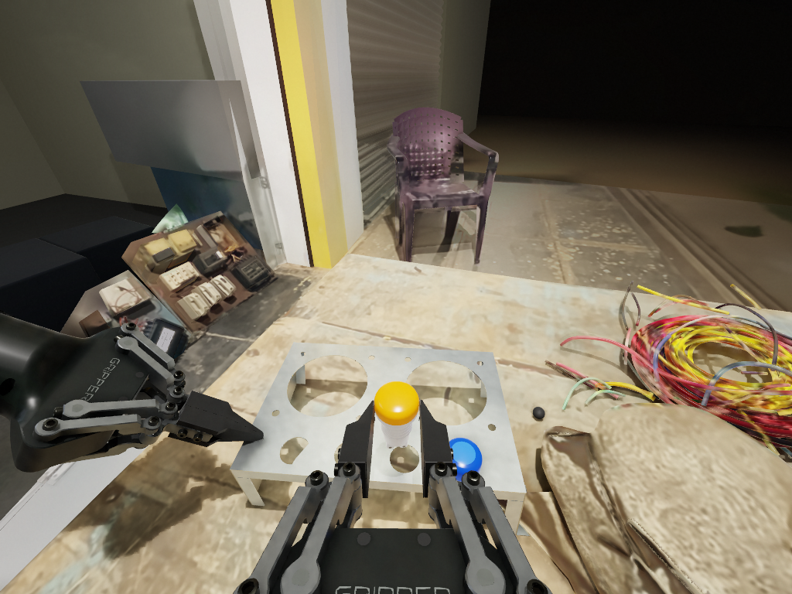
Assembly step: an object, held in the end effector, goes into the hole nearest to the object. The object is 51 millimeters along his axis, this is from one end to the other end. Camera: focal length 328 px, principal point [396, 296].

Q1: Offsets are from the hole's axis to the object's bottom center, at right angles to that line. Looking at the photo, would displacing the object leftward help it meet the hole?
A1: No
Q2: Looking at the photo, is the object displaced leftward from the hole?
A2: Yes
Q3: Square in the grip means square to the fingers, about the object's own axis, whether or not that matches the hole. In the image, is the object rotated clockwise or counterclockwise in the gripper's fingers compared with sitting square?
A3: counterclockwise
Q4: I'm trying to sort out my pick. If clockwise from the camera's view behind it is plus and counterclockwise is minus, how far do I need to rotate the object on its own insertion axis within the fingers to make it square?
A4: 5.0°
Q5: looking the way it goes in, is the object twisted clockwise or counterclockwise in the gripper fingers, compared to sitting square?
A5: counterclockwise
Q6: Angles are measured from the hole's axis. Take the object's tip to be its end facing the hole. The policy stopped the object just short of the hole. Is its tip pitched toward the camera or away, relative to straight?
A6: Its tip is pitched away from the camera.
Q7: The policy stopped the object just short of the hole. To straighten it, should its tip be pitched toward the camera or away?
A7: Its tip should be pitched toward the camera.
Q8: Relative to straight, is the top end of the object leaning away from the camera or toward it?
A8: It leans 2.8 degrees toward the camera.
